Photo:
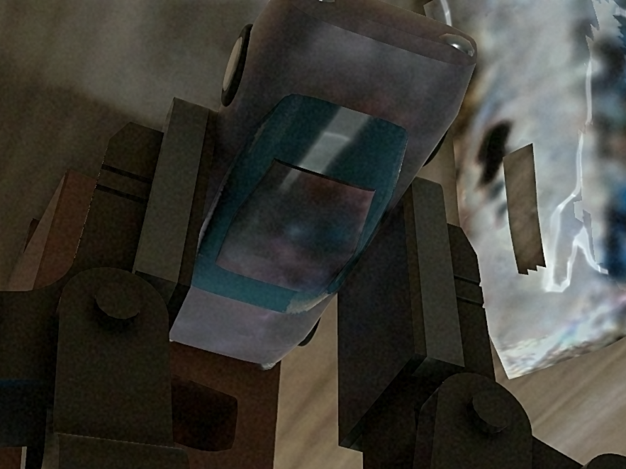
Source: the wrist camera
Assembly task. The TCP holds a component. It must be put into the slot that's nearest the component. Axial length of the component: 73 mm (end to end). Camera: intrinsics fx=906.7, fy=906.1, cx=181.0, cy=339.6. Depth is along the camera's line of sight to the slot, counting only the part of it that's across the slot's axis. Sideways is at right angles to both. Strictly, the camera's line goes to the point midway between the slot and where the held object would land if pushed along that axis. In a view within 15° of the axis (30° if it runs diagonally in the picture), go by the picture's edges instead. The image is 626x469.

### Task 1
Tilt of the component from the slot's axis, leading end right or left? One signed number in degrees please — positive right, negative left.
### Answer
9

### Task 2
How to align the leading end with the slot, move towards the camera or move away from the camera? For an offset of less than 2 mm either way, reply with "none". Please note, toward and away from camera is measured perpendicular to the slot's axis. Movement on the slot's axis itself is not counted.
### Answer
Towards
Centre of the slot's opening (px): (162, 403)
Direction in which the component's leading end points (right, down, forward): [-0.28, 0.57, 0.78]
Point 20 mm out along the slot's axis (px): (211, 350)
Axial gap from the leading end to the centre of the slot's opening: 10.6 mm
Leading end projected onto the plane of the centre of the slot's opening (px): (182, 372)
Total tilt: 9°
